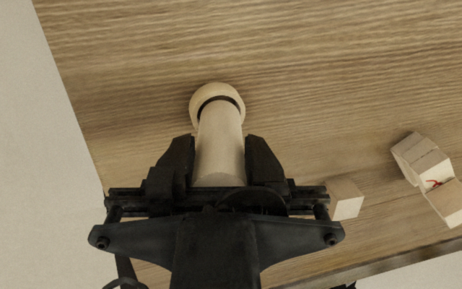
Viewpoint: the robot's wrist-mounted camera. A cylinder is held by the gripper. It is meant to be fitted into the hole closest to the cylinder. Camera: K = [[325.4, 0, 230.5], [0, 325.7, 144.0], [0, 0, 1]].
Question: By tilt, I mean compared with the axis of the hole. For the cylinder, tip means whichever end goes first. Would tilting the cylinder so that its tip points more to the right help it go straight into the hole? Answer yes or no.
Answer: no
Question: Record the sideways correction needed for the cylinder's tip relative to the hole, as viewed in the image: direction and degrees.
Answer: Left, 10.2°
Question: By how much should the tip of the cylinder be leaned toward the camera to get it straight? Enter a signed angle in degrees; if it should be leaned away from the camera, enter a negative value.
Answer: 10.2°
